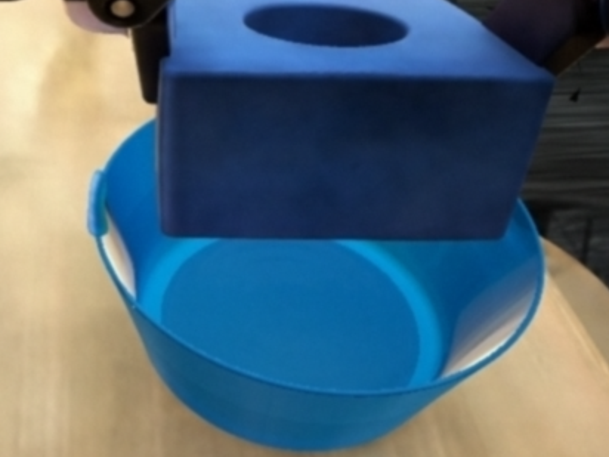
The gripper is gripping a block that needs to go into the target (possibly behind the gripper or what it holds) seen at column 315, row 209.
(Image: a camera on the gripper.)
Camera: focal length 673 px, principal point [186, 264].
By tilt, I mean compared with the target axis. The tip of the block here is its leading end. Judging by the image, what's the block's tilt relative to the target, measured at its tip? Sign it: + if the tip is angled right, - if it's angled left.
4°

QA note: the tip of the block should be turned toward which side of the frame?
Left

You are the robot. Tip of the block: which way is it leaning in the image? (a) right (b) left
a

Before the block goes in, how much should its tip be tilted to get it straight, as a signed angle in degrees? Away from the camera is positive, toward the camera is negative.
+12°

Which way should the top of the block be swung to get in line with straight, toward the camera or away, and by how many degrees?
Toward the camera, 12°

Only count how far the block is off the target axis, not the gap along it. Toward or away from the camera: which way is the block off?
Away from the camera

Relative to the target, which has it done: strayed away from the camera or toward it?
away

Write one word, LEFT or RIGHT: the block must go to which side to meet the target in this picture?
RIGHT
